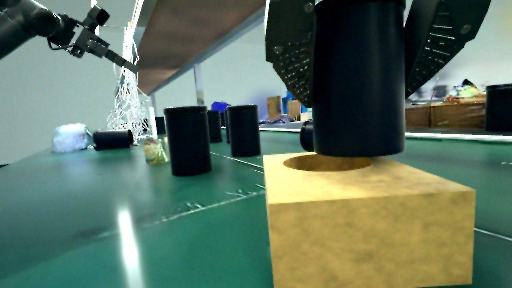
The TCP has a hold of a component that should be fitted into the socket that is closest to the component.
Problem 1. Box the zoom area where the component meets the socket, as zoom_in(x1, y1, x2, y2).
zoom_in(240, 0, 510, 270)
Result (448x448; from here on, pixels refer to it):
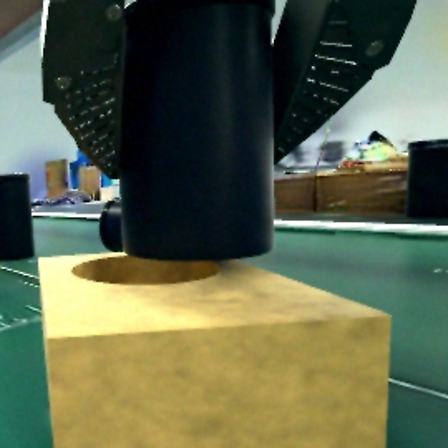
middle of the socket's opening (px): [142, 267]
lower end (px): [193, 248]
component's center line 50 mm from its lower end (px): [189, 133]
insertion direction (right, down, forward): [0.07, 0.99, 0.13]
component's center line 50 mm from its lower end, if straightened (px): [191, 132]
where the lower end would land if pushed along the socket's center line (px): [194, 263]
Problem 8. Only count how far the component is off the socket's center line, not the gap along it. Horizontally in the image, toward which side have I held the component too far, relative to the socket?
The right.
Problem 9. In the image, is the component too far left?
No
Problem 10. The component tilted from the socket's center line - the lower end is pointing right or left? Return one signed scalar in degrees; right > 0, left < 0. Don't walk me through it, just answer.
1
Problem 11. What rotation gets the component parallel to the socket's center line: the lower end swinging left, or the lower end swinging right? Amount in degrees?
left, 1°
